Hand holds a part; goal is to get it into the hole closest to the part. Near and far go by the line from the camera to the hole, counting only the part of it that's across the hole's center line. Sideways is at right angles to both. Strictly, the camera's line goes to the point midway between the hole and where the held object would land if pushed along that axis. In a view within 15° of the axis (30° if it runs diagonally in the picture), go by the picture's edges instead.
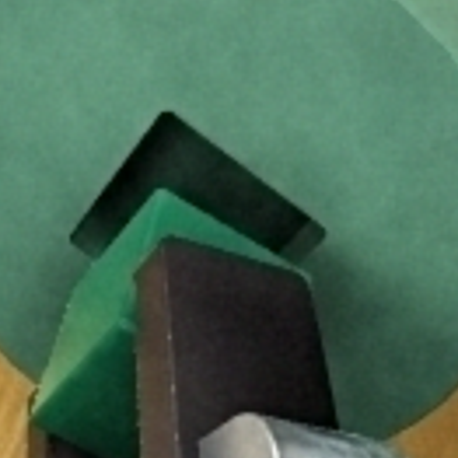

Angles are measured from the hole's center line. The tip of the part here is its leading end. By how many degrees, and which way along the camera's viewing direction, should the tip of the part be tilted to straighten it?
7.0° away from the camera
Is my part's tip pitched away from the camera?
No.
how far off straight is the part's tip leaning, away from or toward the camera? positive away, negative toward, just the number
-7.0°
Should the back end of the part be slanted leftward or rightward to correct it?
It should be slanted leftward.
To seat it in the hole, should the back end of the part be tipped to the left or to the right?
left
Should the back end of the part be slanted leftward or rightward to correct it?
It should be slanted leftward.
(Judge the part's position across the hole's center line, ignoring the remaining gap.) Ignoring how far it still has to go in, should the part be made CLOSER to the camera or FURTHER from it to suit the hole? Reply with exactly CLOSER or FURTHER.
CLOSER
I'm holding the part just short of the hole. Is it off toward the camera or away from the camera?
It's off away from the camera.
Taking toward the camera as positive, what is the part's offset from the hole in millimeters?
-2 mm
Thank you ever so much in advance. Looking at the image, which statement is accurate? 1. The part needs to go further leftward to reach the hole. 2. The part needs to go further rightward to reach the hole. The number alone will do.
1
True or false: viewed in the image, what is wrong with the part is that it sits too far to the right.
True
